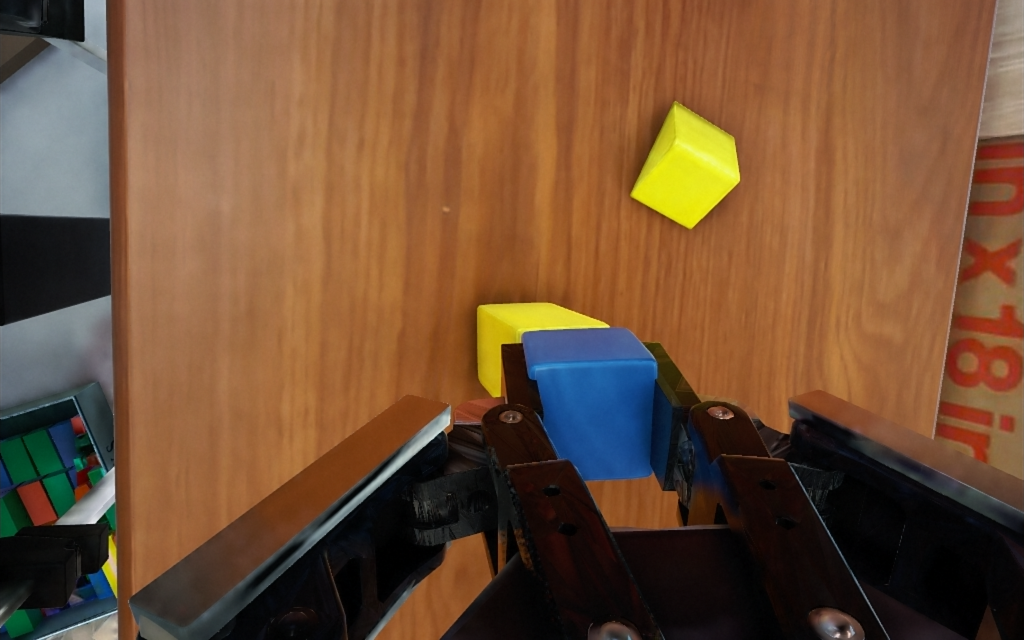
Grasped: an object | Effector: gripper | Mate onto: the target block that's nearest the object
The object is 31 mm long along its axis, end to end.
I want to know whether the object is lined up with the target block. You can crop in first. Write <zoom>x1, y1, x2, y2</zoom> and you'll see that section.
<zoom>450, 260, 670, 480</zoom>
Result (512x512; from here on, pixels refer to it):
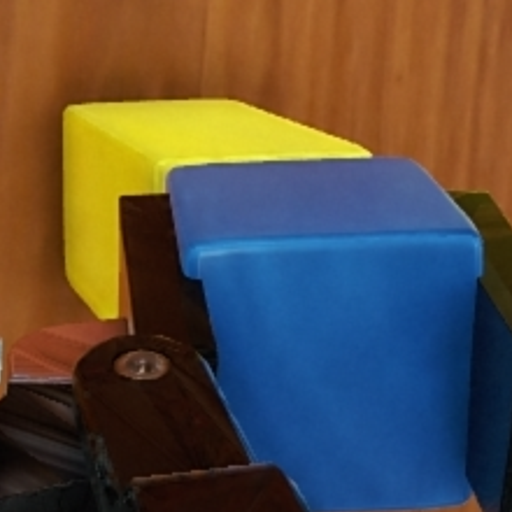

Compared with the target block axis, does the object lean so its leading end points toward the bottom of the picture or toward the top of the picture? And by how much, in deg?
up, 6°

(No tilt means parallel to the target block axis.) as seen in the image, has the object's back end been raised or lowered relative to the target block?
it's been lowered.

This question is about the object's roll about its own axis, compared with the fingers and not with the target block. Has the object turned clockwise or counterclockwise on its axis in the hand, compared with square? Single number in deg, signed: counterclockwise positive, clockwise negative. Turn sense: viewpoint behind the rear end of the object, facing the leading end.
+2

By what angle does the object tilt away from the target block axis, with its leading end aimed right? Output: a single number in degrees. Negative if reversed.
+11

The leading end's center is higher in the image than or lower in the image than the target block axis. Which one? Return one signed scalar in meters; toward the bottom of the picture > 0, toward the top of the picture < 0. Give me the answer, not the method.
0.000
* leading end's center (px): (288, 278)
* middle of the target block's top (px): (269, 270)
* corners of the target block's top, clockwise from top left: (154, 159), (381, 148), (378, 375), (156, 395)
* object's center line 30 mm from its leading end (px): (331, 379)
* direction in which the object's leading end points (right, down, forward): [-0.05, -0.24, 0.97]
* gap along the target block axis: 0.006 m
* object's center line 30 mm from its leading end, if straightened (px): (389, 345)
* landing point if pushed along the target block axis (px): (271, 267)
